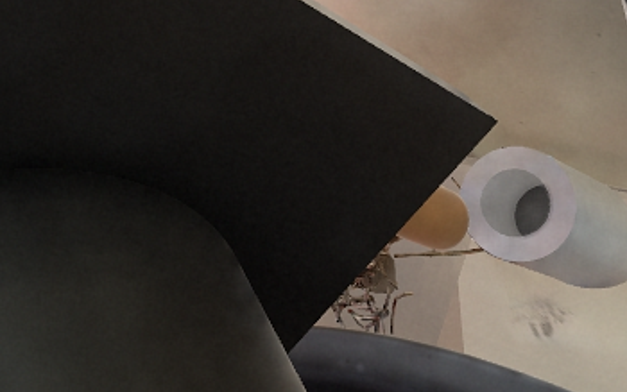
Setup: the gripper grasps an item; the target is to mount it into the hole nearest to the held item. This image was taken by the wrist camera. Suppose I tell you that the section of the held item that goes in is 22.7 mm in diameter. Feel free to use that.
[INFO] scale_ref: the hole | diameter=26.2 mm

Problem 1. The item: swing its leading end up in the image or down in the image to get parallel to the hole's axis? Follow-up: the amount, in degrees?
2° up
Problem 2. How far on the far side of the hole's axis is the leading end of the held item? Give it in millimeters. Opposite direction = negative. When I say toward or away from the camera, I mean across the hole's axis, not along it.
3.0
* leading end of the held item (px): (444, 221)
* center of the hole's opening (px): (514, 202)
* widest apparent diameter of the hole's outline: 70 px
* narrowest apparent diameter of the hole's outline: 68 px
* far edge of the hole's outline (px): (482, 190)
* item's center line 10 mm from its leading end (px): (428, 213)
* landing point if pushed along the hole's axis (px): (493, 239)
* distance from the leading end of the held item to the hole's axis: 16.3 mm
